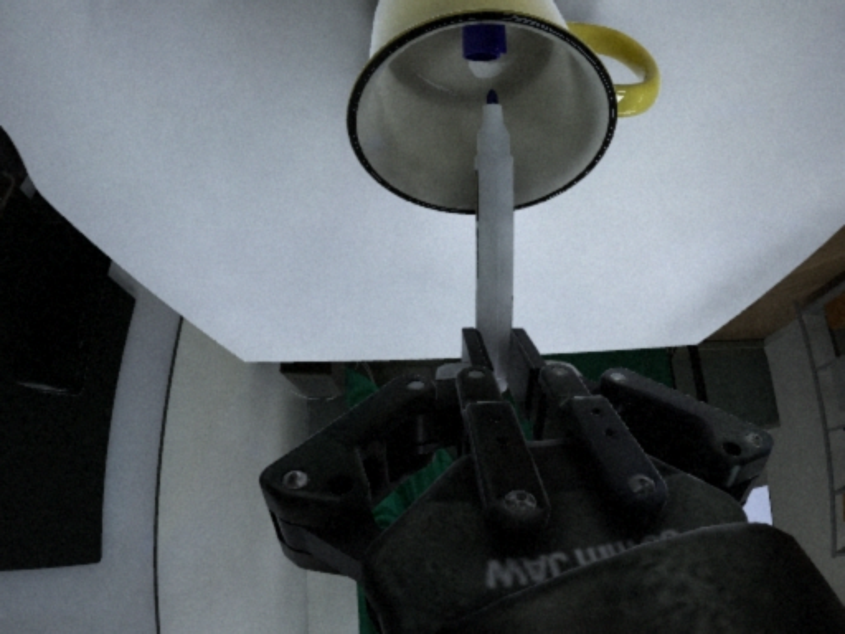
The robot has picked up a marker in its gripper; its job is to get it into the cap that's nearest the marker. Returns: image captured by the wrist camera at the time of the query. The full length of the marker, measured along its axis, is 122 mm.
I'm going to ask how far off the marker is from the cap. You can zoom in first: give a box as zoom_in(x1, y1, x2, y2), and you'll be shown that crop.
zoom_in(420, 10, 590, 180)
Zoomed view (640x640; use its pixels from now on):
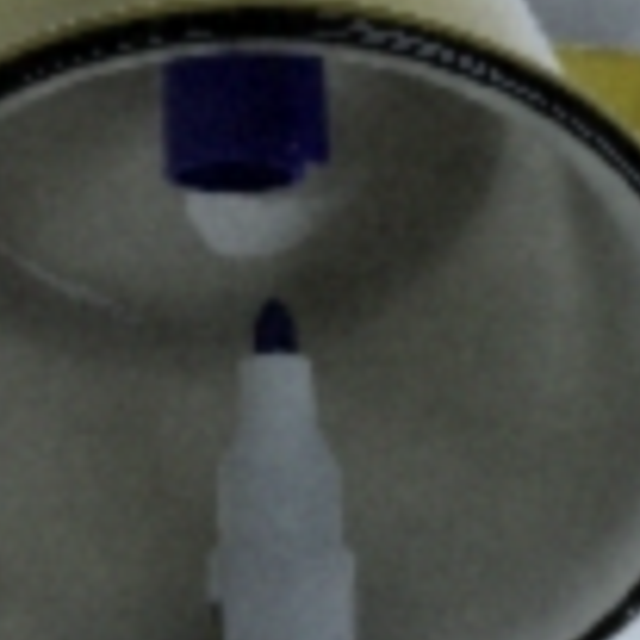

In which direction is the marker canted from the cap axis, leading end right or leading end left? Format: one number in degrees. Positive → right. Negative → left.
-1

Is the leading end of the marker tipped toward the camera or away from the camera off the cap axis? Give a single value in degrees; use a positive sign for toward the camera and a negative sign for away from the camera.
-9

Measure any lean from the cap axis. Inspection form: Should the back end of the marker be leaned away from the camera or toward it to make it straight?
The back end should be leaned 9° away from the camera.

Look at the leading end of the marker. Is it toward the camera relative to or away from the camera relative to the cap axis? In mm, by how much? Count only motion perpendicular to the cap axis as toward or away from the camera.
Unclear from this view: probably between 16 mm toward and 4 mm toward. A closer look or another angle would help.
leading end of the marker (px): x=273, y=298
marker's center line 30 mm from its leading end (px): x=282, y=567
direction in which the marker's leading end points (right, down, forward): [-0.01, -0.98, -0.19]
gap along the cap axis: 16 mm
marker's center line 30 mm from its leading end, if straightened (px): x=278, y=572
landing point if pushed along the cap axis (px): x=268, y=162
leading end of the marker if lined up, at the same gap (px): x=238, y=308
